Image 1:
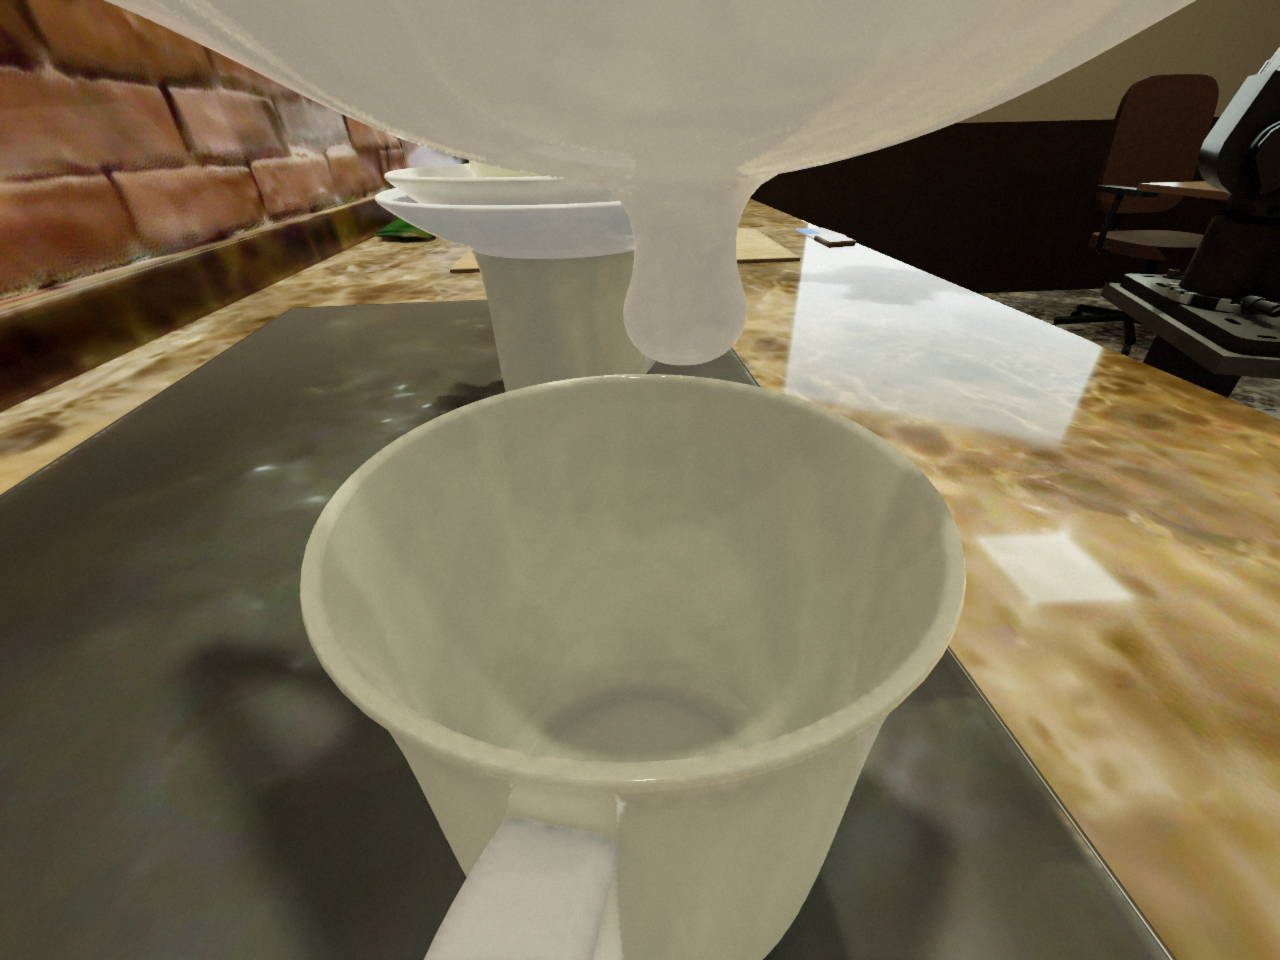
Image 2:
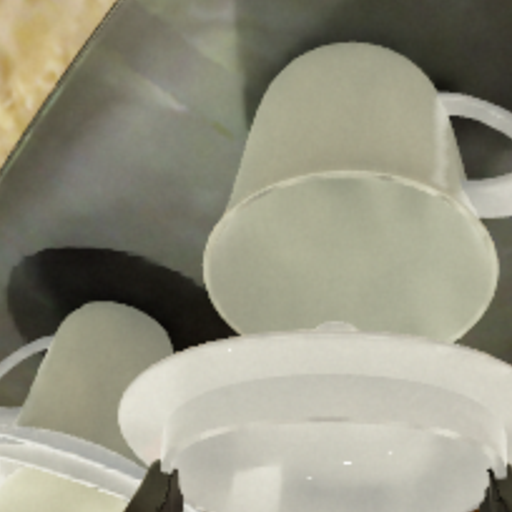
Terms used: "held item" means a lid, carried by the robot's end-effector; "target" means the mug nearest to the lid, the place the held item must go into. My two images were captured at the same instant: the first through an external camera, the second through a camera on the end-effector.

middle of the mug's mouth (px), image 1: [632, 484]
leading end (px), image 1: [684, 358]
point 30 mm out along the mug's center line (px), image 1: [625, 271]
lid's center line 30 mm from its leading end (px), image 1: [685, 57]
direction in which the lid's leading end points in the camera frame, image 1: [0.04, 0.84, 0.55]
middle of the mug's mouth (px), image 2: [350, 289]
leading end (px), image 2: [335, 329]
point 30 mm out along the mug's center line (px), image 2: [348, 374]
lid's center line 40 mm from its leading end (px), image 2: [334, 467]
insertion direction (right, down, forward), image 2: [0.04, -0.55, 0.83]
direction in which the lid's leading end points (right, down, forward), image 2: [0.02, -0.56, 0.83]
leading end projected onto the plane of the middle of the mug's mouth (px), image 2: [338, 274]
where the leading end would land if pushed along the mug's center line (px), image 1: [681, 488]

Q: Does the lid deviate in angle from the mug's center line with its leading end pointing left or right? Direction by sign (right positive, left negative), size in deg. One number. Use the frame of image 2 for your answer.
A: -1

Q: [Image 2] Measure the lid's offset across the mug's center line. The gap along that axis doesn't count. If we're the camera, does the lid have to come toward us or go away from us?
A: away from us

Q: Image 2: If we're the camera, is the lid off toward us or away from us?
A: toward us

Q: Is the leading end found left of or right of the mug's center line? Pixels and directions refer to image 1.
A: right

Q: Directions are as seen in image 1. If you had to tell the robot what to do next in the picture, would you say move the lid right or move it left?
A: I'd say move it left.
